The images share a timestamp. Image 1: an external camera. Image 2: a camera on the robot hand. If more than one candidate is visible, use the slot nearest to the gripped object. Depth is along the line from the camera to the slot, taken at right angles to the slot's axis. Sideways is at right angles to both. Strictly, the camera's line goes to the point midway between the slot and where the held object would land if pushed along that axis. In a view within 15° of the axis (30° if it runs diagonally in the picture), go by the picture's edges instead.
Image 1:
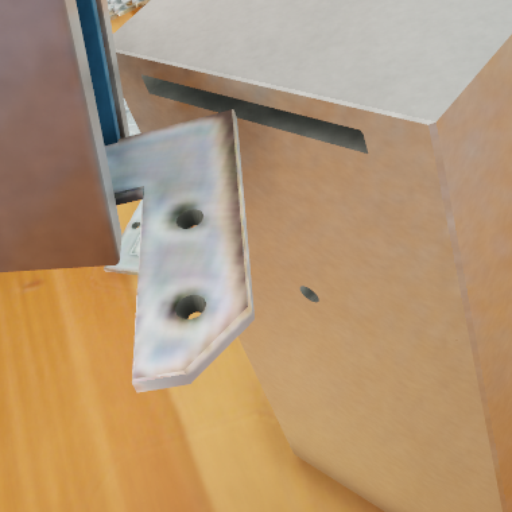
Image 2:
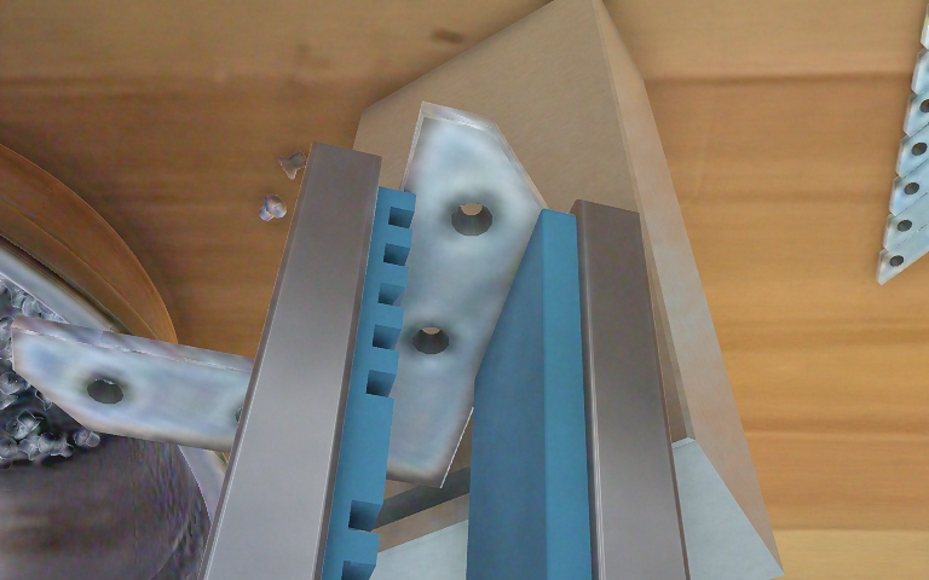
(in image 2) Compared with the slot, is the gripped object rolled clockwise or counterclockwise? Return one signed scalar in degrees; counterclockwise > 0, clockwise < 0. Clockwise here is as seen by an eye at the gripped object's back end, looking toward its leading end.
+1
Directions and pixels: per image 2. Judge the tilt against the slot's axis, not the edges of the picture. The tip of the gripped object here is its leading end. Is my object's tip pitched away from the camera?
Yes.
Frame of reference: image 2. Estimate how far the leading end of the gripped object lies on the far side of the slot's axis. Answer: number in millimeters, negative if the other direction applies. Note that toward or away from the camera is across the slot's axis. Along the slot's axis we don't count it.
-0.2
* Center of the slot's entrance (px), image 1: (241, 109)
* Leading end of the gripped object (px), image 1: (235, 113)
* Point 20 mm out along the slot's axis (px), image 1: (149, 202)
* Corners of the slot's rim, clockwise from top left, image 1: (140, 74), (362, 130), (368, 154), (149, 93)
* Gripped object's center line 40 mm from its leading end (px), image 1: (26, 296)
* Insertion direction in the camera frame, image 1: [0.68, -0.66, 0.32]
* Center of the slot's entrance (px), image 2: (445, 488)
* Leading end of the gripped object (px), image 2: (441, 482)
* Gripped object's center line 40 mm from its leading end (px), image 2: (209, 233)
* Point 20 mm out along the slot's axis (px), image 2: (340, 375)
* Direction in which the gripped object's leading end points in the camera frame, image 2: [0.50, 0.66, 0.56]
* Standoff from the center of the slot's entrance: 1.1 mm
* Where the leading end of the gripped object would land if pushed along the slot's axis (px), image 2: (446, 488)
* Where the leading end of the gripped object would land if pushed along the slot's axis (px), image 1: (239, 108)
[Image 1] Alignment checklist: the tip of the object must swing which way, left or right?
left
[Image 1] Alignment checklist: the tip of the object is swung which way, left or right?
right
